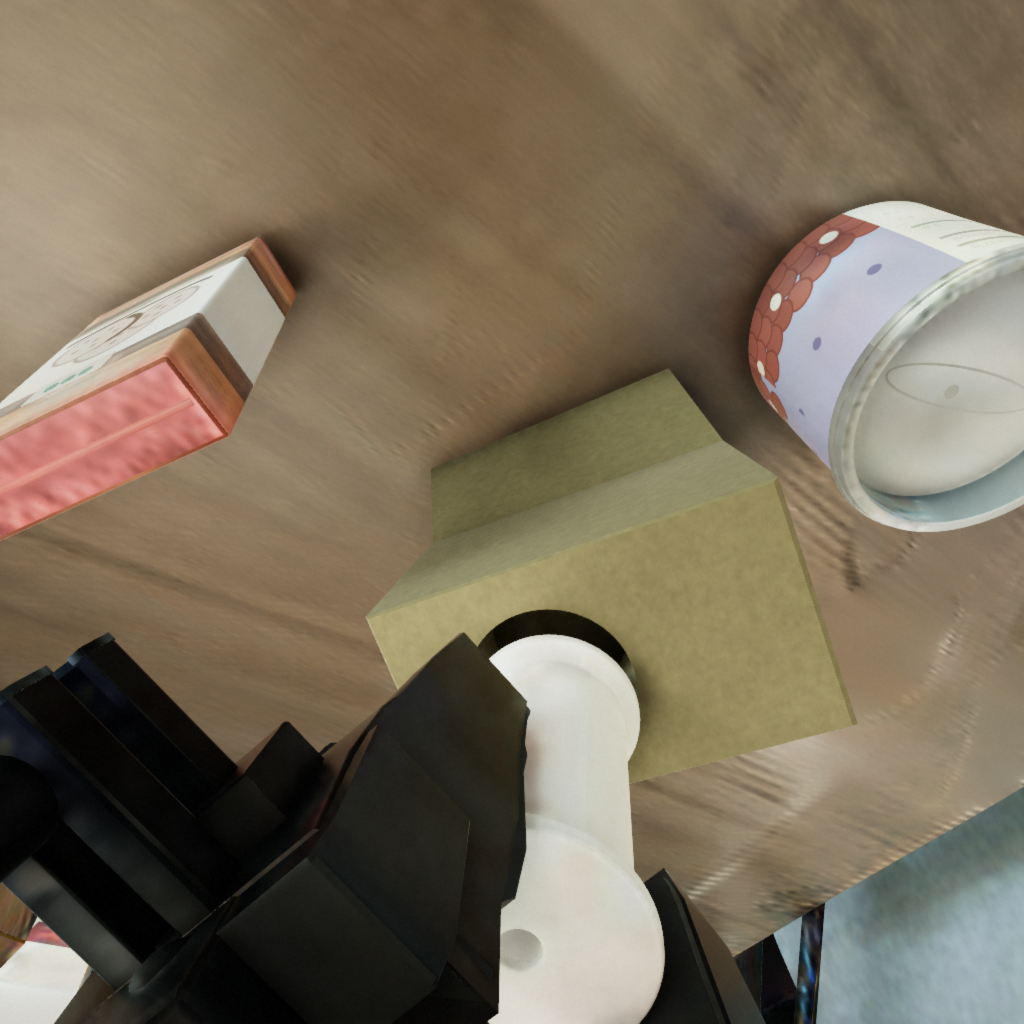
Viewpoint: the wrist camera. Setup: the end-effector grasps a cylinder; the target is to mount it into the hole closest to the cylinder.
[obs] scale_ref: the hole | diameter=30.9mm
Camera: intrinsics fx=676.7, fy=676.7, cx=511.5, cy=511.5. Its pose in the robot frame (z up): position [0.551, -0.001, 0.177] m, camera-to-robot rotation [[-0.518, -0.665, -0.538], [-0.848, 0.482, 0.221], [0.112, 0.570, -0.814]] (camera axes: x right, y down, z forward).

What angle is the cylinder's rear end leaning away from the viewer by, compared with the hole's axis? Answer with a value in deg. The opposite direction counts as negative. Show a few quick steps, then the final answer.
If it were straight, the cylinder would be seen about 29° from end-on
It's seen about 29° from end-on
Its rear end leans 29 - 29 = 0°
Answer: 0
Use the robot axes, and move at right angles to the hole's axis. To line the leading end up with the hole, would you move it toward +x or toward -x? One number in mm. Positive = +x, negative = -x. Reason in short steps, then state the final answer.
Move to the right ≈ -1.0 mm, along [-0.55, -0.79, 0.27]
Move away from the viewer ≈ -2.8 mm, along [-0.71, 0.62, 0.35]
x: -1.0 × -0.55 + -2.8 × -0.71 = 2.5 mm
Answer: +2.5
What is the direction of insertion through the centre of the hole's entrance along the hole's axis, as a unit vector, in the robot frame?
[-0.44, 0.00, -0.90]
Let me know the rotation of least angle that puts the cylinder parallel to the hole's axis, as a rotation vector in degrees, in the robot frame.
[0, 0, 0]
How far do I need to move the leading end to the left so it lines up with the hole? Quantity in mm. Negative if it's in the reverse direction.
+1.0
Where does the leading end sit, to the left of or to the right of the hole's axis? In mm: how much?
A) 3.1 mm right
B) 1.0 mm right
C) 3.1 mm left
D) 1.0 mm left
B
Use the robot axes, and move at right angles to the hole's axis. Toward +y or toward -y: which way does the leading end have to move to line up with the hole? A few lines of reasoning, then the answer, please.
Move to the right ≈ -1.0 mm, along [-0.55, -0.79, 0.27]
Move away from the viewer ≈ -2.8 mm, along [-0.71, 0.62, 0.35]
y: -1.0 × -0.79 + -2.8 × 0.62 = -0.9 mm
Answer: -y
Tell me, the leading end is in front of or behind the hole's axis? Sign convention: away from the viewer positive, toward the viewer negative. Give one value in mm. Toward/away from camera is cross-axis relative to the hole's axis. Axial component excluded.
+2.8
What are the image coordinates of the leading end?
(553, 713)
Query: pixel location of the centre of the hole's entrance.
(550, 689)
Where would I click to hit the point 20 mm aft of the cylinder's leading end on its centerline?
(543, 781)
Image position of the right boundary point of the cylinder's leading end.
(638, 728)
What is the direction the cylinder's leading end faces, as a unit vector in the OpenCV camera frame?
[0.13, -0.22, 0.97]
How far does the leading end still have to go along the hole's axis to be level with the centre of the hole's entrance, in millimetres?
3.2 mm
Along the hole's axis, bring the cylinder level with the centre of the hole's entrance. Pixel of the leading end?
(554, 704)
